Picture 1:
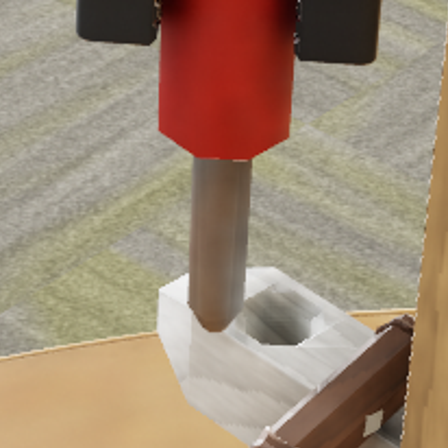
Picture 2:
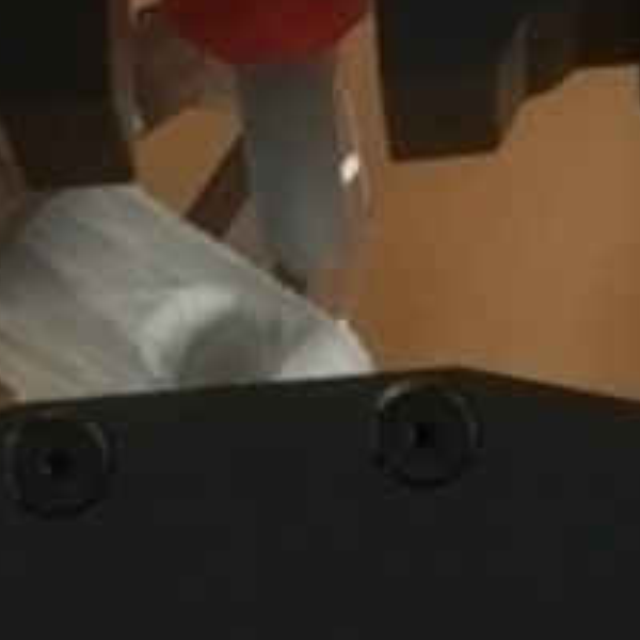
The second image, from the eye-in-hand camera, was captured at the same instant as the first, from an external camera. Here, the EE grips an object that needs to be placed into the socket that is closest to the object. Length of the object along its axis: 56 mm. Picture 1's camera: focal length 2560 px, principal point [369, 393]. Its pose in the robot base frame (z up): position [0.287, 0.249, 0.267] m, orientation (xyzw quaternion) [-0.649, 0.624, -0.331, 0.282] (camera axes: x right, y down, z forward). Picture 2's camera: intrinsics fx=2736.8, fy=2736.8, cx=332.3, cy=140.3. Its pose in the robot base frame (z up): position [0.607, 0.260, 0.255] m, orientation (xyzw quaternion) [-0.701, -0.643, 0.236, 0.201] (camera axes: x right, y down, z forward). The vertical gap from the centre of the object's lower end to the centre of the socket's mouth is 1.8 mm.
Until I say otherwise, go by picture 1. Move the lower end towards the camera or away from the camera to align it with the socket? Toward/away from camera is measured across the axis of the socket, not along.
Away

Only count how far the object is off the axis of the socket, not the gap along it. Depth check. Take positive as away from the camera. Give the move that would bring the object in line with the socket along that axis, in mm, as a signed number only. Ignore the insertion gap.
+4.5

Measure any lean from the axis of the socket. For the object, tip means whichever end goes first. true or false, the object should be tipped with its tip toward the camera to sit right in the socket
true

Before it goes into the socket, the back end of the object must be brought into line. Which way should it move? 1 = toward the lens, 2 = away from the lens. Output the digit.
2
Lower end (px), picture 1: [214, 326]
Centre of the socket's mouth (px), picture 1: [279, 318]
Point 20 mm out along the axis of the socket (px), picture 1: [290, 164]
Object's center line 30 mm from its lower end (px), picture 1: [225, 98]
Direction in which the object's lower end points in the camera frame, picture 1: [-0.08, 0.73, 0.68]
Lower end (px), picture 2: [308, 262]
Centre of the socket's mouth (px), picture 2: [212, 344]
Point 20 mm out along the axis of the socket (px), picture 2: [176, 172]
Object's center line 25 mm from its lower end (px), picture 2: [274, 10]
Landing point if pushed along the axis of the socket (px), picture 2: [310, 277]
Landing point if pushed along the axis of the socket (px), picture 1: [214, 340]
